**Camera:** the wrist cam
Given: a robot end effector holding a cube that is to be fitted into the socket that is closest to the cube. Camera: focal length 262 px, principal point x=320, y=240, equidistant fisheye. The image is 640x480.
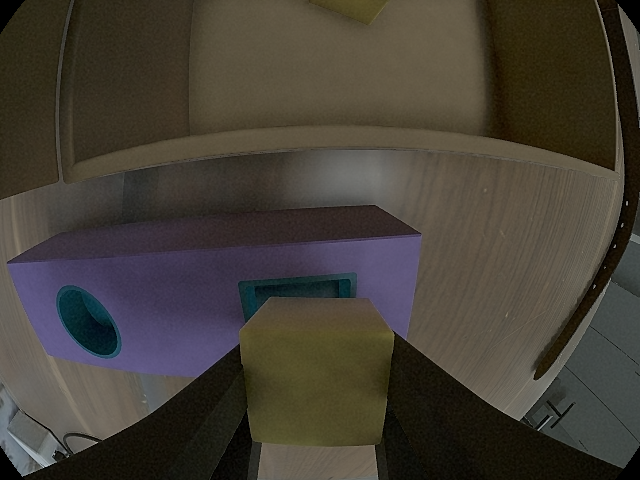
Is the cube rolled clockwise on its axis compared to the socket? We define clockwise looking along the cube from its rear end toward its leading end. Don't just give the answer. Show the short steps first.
Across its leading end, its midline runs from x=270, y=341 to x=367, y=343
Matched to the socket, that would run from x=270, y=344 to x=367, y=341
So it's rolled about 3° clockwise
=> Yes

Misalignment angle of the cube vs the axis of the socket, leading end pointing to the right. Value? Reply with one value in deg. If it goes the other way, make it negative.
+7

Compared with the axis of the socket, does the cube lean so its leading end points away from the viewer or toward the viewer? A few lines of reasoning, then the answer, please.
If it were straight, the cube would be seen about 42° from end-on
It's seen about 23° from end-on
Its rear end leans 42 - 23 = 19° toward the viewer, so its leading end points away from the viewer
=> Away

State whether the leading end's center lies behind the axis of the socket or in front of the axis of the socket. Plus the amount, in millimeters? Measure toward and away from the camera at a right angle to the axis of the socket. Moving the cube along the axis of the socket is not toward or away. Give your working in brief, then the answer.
Leading end at x=319, y=343, socket at x=301, y=325
Gap along the axis ≈ 8.3 mm
Pushed straight in, it lands at x=315, y=325
Its miss has a component of 1.7 px away from the viewer
Scale that way ≈ 2.71 px/mm
Offset = 1.7 / 2.71 = 0.6 mm
=> 0.6 mm behind
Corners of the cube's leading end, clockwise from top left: x=269, y=295, x=370, y=296, x=364, y=383, x=272, y=382
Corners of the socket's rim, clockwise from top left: x=244, y=286, x=350, y=278, x=347, y=354, x=259, y=362
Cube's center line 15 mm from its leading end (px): x=317, y=371
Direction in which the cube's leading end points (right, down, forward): [0.02, -0.01, 1.00]
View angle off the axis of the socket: 38 deg
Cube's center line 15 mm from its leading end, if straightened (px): x=328, y=386
